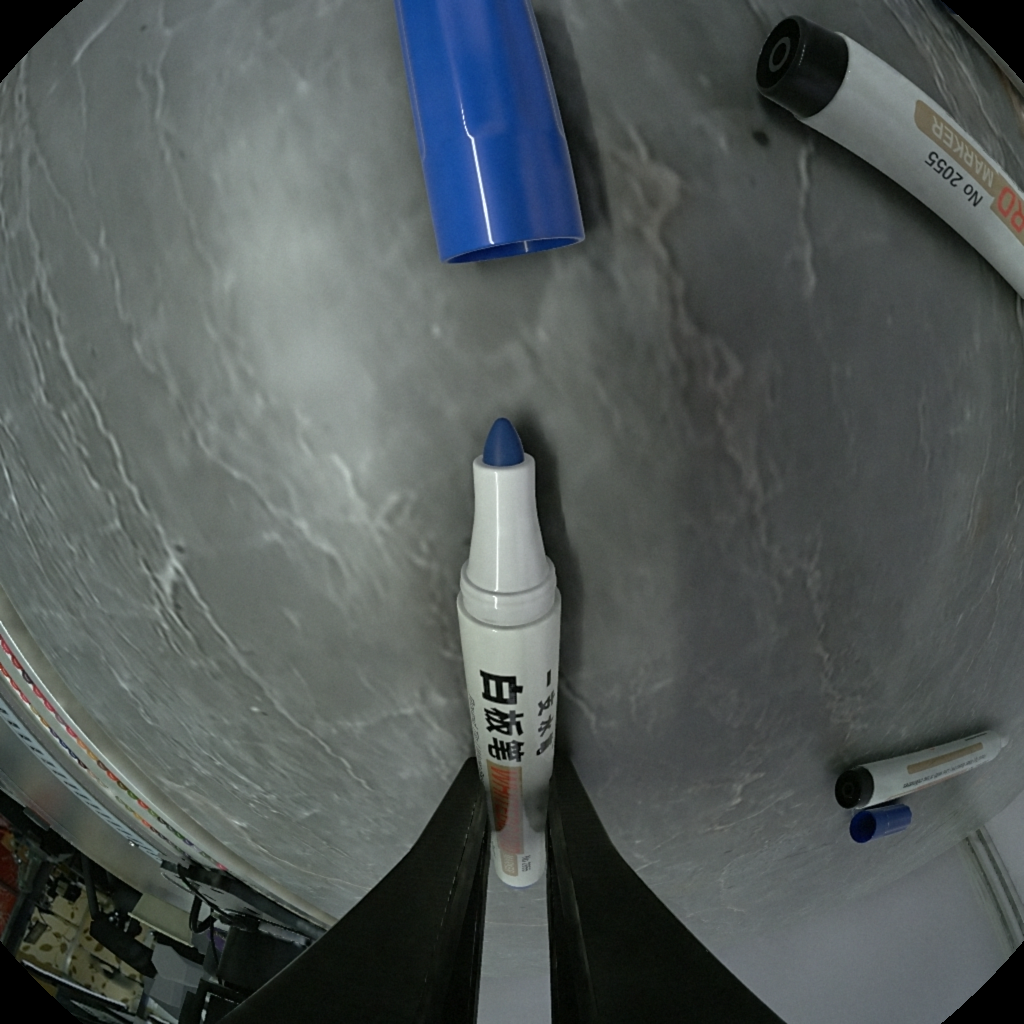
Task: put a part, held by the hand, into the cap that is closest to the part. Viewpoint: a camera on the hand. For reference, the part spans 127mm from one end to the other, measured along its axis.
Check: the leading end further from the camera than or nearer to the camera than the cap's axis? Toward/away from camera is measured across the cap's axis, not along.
further

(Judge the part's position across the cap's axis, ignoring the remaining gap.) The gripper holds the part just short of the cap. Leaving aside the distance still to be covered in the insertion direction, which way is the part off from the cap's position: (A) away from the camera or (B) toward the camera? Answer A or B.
A

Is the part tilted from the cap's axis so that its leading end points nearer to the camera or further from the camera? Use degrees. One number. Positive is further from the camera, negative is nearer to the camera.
+1

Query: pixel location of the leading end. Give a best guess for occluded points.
[502, 417]

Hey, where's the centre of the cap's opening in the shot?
[512, 250]

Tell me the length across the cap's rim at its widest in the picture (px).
127 px

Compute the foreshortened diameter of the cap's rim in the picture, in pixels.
12 px

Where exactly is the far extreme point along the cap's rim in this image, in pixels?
[511, 255]

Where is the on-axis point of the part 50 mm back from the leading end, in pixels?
[513, 721]

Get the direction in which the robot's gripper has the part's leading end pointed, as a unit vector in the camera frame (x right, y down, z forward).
[-0.03, -0.90, -0.44]

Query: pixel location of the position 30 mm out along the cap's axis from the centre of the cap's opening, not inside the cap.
[557, 522]
